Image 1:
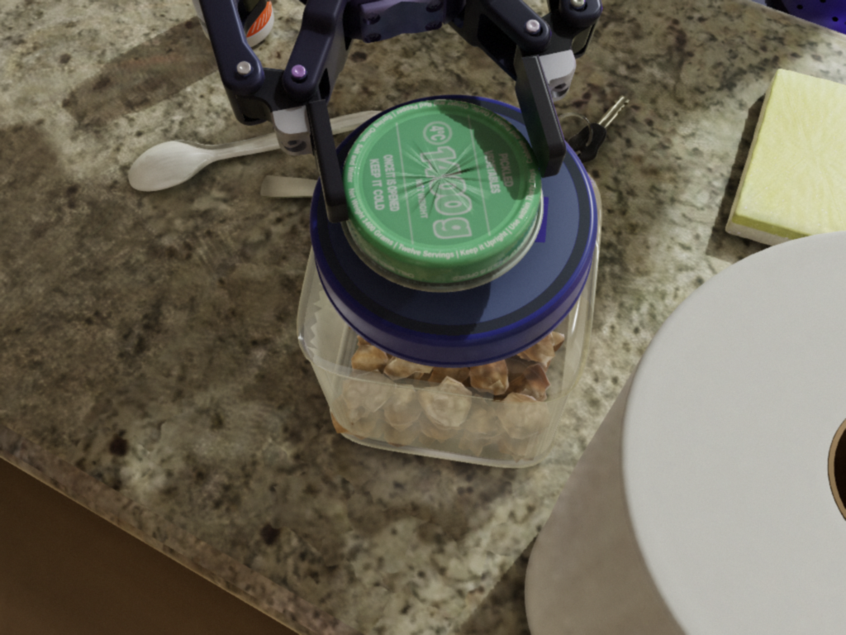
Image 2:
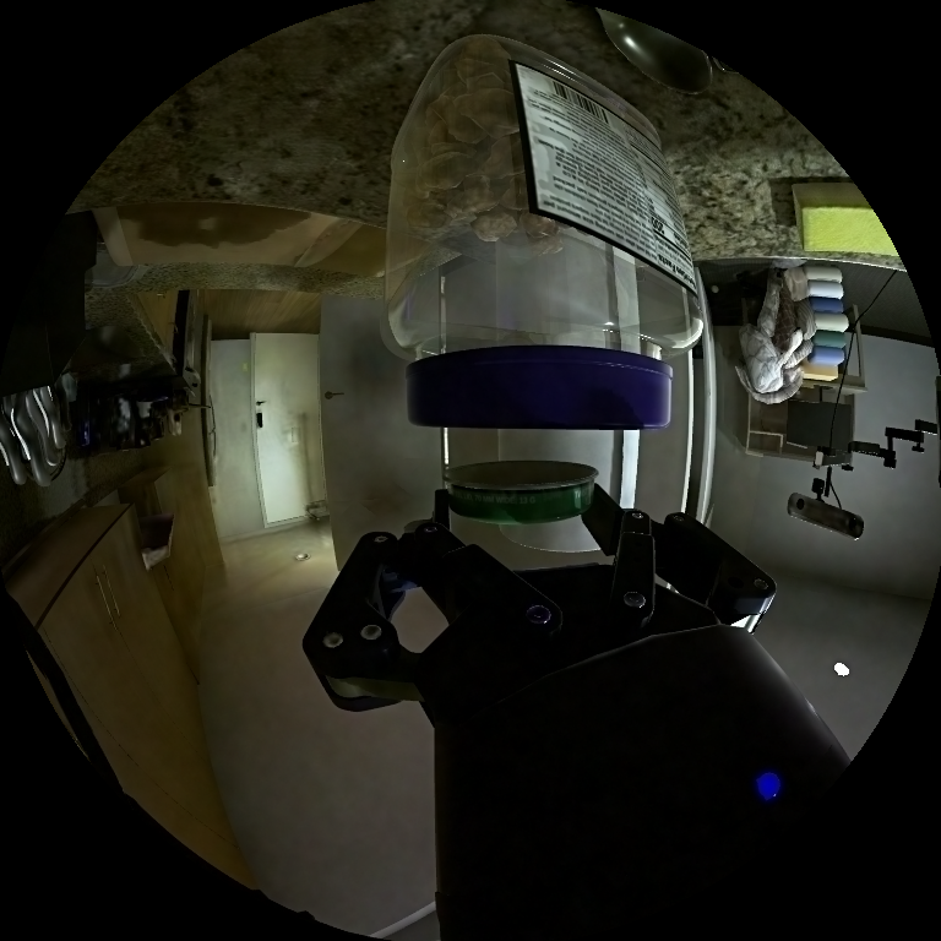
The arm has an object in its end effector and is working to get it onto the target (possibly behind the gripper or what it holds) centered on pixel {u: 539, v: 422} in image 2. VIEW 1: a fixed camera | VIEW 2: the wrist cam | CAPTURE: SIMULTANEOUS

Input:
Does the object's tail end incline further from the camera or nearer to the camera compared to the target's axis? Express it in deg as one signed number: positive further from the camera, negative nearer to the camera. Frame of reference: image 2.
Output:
-1
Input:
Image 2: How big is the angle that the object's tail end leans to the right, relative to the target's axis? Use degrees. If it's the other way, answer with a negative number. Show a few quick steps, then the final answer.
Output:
Leading end at x=520, y=469
10 mm back along its center line: x=520, y=490
If it were straight, that would be at x=519, y=490
The difference has a component of 0.6 px to the right
At about 2.07 px/mm, that's 0.6 / 2.07 = 0.3 mm
Its tail end leans asin(0.3 / 10) = 2° that way, so its leading end points to the left
Answer: 2
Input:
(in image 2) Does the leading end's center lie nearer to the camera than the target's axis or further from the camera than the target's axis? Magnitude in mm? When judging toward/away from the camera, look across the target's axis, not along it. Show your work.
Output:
Image 2: leading end at x=520, y=469, target at x=539, y=422
Image 1: leading end at x=440, y=202, target at x=452, y=209
Let g be the gap along the axis, d the offset away from image 2's camera, and s the offset to the right in image 2
s ≈ -8.6 mm
In image 2 it looks 22.6 mm out along the axis: 1.0 g - 0.04 d = 22.6
In image 1 it looks 2.6 mm out along the axis: 0.51 g - 0.77 d + 0.39 s = 2.6
Solving: g = 22.9 mm, d = 7.4 mm
Answer: Further, 7.4 mm
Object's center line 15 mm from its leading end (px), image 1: x=441, y=178
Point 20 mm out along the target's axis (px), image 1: x=452, y=181
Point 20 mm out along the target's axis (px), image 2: x=538, y=466
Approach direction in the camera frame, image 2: [-0.02, -0.98, -0.18]
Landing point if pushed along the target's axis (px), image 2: x=520, y=421
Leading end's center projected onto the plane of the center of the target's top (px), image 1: x=441, y=232
